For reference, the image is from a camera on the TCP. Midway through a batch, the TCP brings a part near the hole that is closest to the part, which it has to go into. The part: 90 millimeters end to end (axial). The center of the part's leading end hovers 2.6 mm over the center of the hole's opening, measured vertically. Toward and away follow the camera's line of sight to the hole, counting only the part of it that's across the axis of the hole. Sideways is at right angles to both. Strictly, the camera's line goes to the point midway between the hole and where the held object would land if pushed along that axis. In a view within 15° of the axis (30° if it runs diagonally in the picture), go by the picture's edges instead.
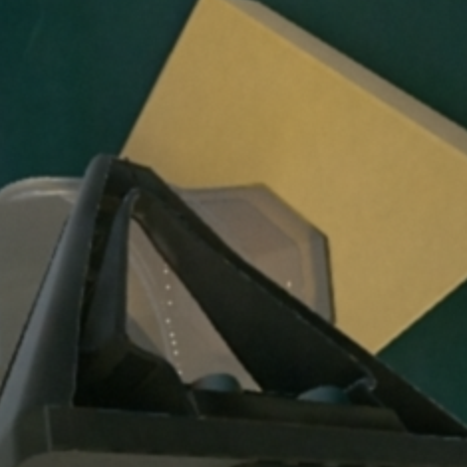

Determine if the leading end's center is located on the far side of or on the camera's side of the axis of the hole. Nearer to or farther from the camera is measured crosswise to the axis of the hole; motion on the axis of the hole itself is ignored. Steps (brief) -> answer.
Leading end at x=240, y=275, hole at x=236, y=278
Gap along the axis ≈ 2.6 mm
Pushed straight in, it lands at x=244, y=273
Its miss has a component of 9.1 px towards the camera
Scale that way ≈ 2.36 px/mm
Offset = 9.1 / 2.36 = 3.9 mm
So: Camera's side
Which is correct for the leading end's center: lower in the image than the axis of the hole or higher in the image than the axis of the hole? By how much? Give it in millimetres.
Higher, 0.7 mm
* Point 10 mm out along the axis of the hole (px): x=221, y=284
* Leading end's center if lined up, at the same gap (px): x=232, y=280
